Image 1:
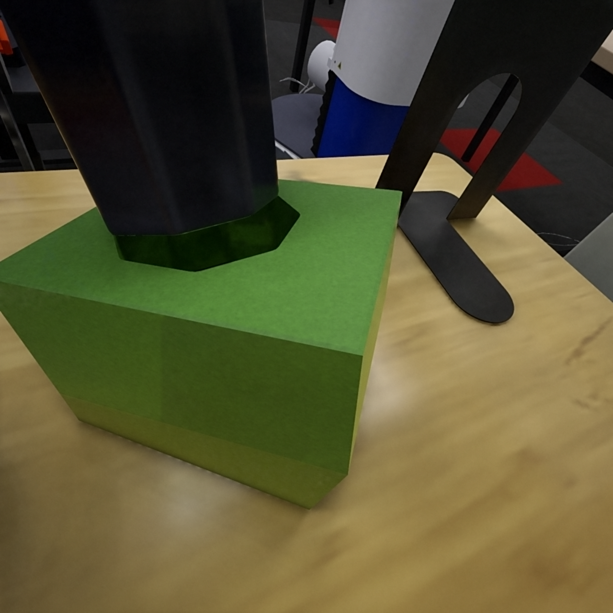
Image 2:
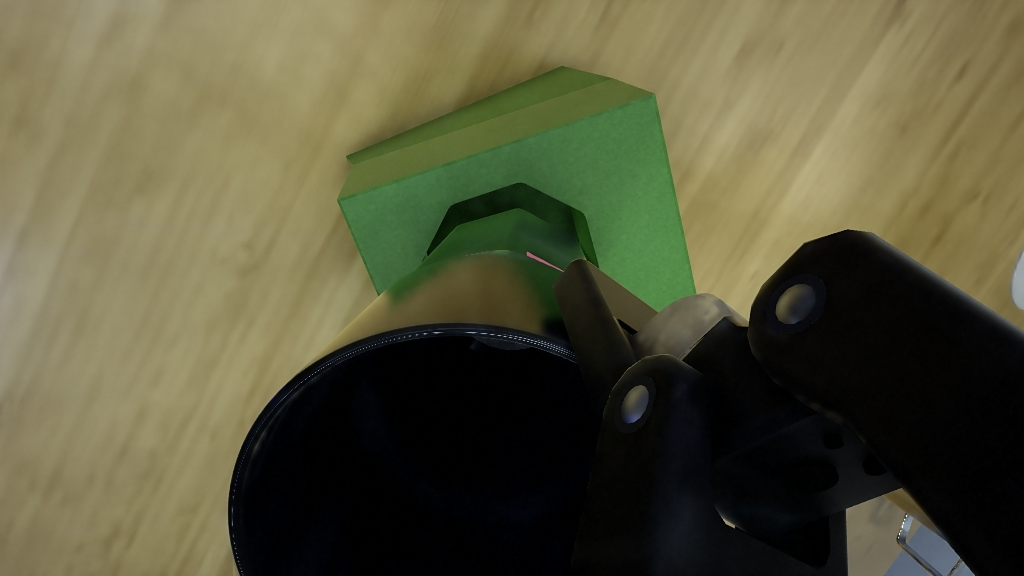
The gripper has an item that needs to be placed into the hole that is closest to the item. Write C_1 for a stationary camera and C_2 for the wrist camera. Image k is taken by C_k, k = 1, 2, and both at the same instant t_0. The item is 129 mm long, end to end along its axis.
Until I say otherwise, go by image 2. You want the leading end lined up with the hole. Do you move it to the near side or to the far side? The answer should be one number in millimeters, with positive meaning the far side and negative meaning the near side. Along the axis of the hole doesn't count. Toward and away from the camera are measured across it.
-3.1
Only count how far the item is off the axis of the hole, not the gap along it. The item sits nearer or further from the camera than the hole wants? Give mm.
Further, 3.1 mm.
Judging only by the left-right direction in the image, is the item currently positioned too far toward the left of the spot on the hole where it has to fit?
Yes
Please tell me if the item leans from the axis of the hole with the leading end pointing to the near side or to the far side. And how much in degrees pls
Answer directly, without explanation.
7° to the far side
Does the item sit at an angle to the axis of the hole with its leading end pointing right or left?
right
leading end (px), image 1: [195, 208]
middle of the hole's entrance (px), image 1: [207, 219]
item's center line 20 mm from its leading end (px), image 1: [176, 142]
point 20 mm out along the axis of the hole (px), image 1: [195, 159]
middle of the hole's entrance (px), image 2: [512, 272]
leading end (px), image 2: [511, 287]
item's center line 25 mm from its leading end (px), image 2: [506, 314]
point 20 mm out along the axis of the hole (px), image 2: [519, 295]
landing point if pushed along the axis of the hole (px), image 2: [509, 281]
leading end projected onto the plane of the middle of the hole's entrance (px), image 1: [198, 223]
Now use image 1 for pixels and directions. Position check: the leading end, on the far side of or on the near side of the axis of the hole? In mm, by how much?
1.5 mm to the near side
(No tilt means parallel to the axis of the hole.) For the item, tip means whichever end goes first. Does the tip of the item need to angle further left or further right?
Further left
